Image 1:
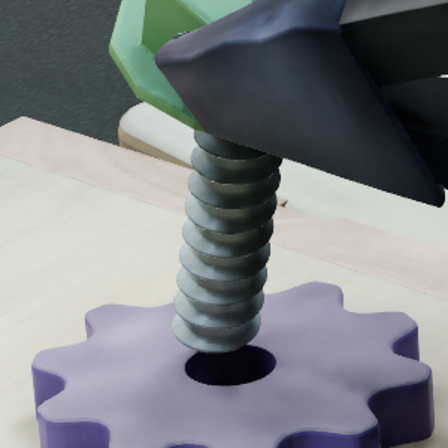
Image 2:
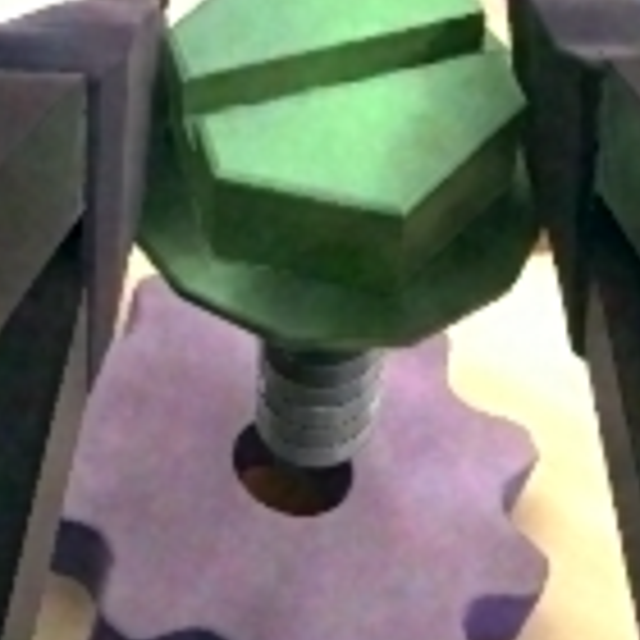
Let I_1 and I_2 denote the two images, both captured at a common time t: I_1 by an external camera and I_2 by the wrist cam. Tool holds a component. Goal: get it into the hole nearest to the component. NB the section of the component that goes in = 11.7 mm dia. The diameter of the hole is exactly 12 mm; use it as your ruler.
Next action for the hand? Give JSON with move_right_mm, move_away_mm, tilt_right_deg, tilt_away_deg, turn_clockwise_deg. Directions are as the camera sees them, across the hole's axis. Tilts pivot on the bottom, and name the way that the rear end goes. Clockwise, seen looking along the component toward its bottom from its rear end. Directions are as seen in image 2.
{"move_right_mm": 0.0, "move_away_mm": -2.5, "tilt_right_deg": 8, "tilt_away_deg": 15, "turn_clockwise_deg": 0}
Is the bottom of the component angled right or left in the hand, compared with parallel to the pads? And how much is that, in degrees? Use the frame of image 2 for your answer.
Left, 2 deg
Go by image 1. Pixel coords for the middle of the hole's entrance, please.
[230, 364]
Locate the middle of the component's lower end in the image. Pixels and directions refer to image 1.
[211, 333]
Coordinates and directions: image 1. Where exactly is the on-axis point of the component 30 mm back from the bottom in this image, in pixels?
[234, 155]
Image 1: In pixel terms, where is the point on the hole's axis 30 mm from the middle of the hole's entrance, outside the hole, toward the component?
[214, 156]
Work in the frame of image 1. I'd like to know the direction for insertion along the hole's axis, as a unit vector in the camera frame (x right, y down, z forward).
[0.05, 0.89, 0.45]
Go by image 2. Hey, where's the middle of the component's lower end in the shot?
[310, 420]
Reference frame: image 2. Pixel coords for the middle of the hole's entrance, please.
[293, 463]
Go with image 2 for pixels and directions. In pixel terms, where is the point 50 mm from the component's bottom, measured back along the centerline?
[332, 125]
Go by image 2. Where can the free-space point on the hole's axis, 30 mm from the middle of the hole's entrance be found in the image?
[374, 257]
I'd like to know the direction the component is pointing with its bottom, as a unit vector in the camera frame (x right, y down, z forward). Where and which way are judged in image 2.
[0.01, 0.60, 0.80]
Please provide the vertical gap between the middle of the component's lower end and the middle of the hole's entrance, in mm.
4.0 mm
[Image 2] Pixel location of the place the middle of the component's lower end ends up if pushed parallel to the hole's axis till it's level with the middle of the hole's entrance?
[300, 445]
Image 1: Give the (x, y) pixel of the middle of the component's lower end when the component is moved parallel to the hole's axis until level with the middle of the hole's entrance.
[213, 361]
